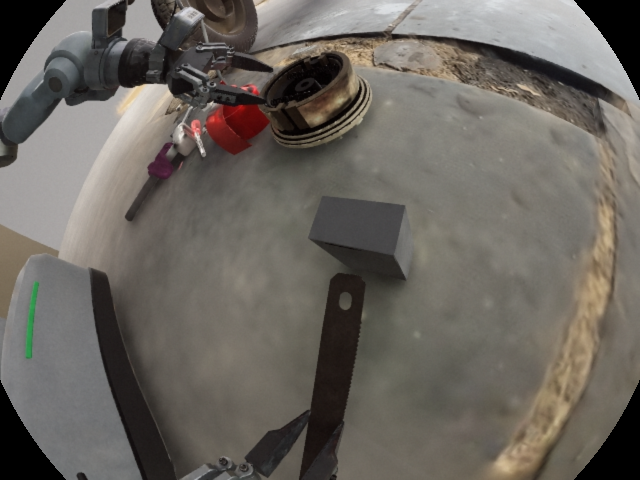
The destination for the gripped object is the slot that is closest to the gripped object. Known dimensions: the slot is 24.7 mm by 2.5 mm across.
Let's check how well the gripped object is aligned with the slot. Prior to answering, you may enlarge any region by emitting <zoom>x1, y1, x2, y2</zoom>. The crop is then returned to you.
<zoom>250, 210, 430, 390</zoom>
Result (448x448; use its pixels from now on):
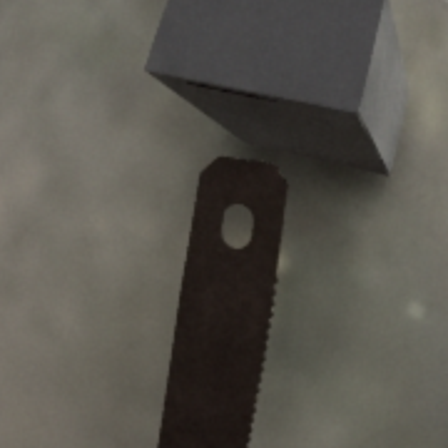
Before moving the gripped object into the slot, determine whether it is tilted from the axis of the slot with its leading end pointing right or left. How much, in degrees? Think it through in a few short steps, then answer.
Leading end at (246, 159)
50 mm back along its center line: (218, 349)
If it were straight, that would be at (185, 349)
The difference has a component of 33.5 px right
At about 3.96 px/mm, that's 33.5 / 3.96 = 8.5 mm
Its rear end leans asin(8.5 / 50) = 10° that way, so its leading end points left
Answer: left, 10°
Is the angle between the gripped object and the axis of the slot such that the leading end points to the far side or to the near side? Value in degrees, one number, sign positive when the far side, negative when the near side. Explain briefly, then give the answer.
If it were straight, the gripped object would be seen about 84° from end-on
It's seen about 92° from end-on
Its rear end leans 92 - 84 = 8° to the far side, so its leading end points to the near side
Answer: -8
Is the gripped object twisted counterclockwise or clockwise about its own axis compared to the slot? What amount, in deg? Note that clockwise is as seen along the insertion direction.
clockwise, 4°
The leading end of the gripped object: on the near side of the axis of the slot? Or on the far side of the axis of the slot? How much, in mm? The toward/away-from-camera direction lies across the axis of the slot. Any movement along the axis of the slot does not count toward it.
Can't tell exactly from this view: somewhere between 3.0 mm to the far side and 15.0 mm to the far side. I'd look again from closer, or from another side.
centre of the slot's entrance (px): (229, 91)
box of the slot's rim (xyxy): [183, 80, 278, 102]
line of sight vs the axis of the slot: 78°
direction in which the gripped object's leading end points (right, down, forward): [0.13, -0.99, 0.10]
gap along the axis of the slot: 13.8 mm
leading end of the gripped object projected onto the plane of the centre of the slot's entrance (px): (261, 107)
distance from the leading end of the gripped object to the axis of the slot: 11.3 mm
